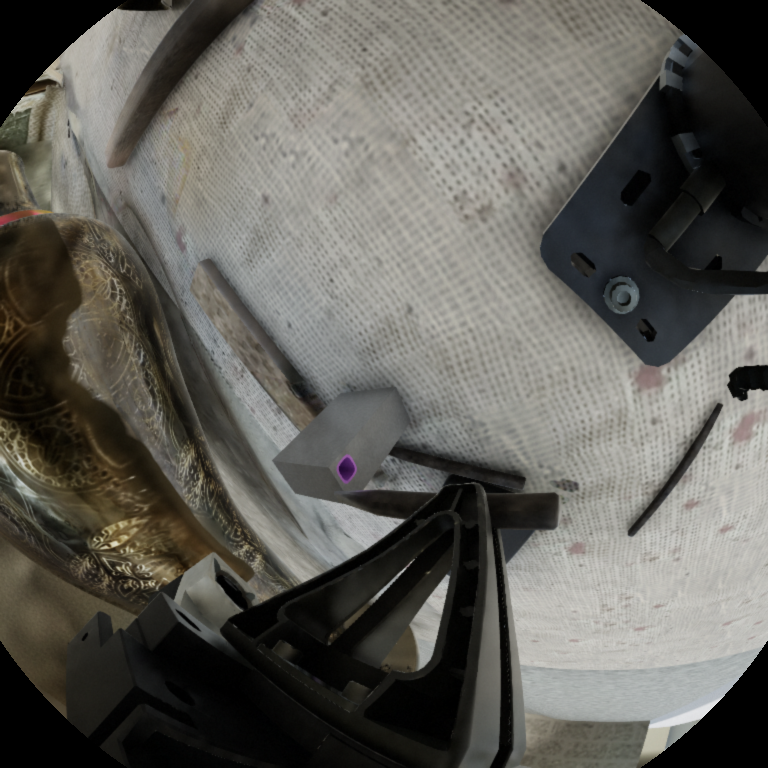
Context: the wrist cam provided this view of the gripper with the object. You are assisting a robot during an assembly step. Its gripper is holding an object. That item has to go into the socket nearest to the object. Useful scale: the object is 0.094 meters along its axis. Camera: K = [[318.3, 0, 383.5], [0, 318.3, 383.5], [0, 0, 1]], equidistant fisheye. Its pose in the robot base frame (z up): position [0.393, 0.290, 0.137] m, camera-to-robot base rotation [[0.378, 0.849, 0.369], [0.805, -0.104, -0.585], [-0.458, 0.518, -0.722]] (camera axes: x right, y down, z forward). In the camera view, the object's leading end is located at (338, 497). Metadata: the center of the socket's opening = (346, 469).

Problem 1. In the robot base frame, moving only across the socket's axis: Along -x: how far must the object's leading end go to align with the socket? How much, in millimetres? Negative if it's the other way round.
4.0

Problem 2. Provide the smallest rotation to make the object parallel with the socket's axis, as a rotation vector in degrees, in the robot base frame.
[-5, 0, -8]

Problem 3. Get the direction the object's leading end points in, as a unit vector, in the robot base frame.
[0.14, -0.99, -0.08]

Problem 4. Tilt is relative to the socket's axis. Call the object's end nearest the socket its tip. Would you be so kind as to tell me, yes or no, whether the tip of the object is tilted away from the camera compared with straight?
Yes

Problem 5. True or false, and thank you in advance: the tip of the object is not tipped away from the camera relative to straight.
False

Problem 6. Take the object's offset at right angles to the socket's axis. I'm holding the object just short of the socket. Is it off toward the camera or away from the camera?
It's off toward the camera.

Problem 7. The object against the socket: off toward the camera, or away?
toward the camera
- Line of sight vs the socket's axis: 47 degrees
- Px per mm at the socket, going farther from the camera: 1.4
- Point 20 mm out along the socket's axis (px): (380, 471)
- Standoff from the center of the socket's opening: 2.7 mm
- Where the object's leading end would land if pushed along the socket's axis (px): (334, 496)
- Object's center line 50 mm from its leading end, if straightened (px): (439, 511)
